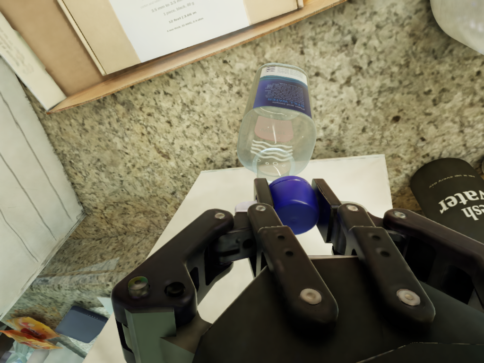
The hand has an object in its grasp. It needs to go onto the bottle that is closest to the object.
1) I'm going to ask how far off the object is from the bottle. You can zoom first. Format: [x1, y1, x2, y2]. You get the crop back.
[200, 100, 350, 250]
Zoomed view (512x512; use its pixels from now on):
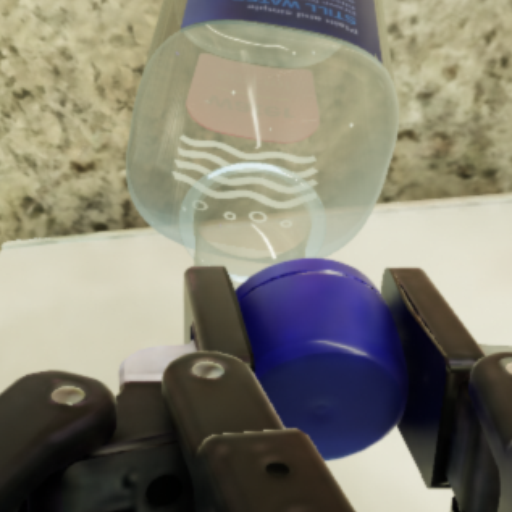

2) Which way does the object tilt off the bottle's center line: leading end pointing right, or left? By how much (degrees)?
left, 8°

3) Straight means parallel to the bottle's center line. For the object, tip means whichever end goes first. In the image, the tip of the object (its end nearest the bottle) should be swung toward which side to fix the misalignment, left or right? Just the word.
right

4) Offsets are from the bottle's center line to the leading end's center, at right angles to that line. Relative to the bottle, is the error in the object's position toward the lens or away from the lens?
Toward the lens

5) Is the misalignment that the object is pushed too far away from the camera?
No
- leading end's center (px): (301, 318)
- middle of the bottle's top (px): (247, 277)
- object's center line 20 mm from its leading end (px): (318, 402)
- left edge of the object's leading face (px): (219, 322)
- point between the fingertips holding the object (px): (299, 313)
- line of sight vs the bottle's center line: 39°
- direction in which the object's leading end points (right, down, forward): [-0.02, -0.64, 0.77]
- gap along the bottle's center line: 29.7 mm
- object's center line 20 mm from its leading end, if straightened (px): (300, 400)
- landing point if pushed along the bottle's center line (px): (301, 220)
